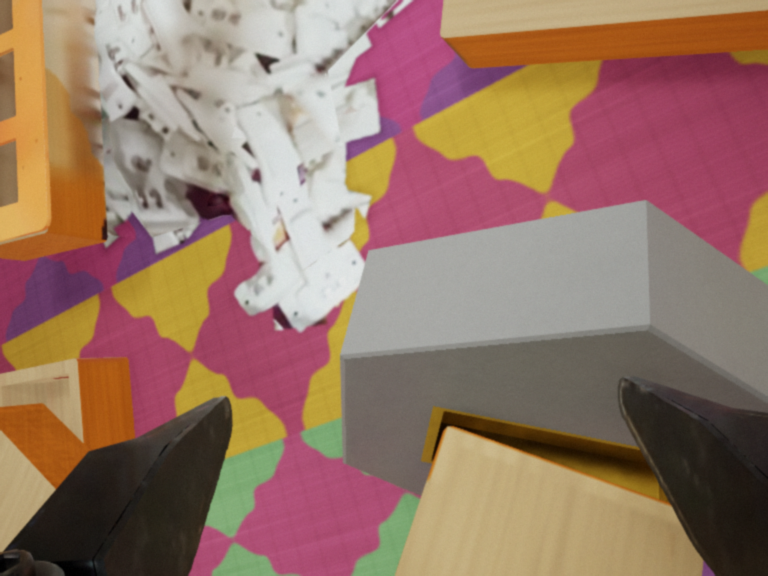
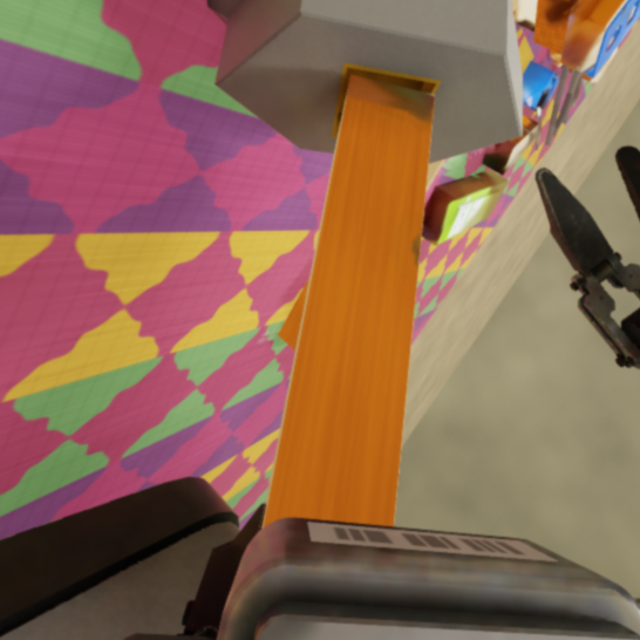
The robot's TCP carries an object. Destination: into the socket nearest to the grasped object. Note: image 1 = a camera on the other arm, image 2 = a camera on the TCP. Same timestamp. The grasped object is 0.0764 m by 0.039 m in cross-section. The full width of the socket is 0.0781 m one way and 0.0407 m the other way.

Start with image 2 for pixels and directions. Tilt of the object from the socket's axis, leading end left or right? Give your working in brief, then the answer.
Leading end at (378, 127)
50 mm back along its center line: (364, 215)
If it were straight, that would be at (369, 221)
The difference has a component of 4.9 px left
At about 2.08 px/mm, that's 4.9 / 2.08 = 2.4 mm
Its tail end leans asin(2.4 / 50) = 3° that way, so its leading end points right
Final answer: right

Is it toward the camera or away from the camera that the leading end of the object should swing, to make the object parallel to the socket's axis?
toward

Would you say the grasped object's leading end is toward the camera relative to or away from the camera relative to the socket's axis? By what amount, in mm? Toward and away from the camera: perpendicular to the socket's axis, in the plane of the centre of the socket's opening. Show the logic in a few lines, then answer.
Image 2: leading end at (378, 127), socket at (378, 113)
Image 1: leading end at (556, 487), socket at (558, 462)
Let g be the gap along the axis, d the offset away from image 2's camera, and s the offset to the right in image 2
s ≈ 0.7 mm
In image 2 it looks 7.4 mm out along the axis: 0.9 g + 0.44 d = 7.4
In image 1 it looks -0.1 mm across the axis (right is positive): 0.99 d + 0.1 s = -0.1
Solving: g = 8.3 mm, d = -0.2 mm
Final answer: 0.2 mm toward
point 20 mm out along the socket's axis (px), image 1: (554, 525)
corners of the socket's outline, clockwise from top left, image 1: (443, 410), (711, 464), (659, 508), (430, 461)
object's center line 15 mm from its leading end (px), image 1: (545, 534)
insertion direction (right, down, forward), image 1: [0.20, -0.80, 0.57]
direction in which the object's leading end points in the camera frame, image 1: [0.34, -0.80, 0.50]
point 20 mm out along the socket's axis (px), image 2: (375, 148)
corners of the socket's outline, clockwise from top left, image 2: (347, 67), (436, 83), (401, 145), (334, 135)
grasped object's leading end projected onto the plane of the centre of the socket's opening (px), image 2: (379, 113)
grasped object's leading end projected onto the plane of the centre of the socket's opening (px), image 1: (558, 461)
